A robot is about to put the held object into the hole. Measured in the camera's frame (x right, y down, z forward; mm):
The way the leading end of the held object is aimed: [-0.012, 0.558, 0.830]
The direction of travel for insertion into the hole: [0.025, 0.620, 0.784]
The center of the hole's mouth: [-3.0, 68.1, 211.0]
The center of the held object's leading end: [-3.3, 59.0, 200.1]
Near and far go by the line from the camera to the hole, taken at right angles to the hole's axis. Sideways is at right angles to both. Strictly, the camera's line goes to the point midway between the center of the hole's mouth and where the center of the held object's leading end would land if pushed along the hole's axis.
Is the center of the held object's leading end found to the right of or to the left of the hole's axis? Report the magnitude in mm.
Right, 0.1 mm
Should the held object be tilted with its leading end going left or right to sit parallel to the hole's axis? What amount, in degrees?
Right, 2 degrees
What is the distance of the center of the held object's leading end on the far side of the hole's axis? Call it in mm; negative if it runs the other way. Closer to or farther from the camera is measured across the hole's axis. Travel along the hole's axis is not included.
0.4
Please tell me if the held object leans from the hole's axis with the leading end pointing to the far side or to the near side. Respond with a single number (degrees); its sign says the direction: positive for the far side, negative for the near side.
5
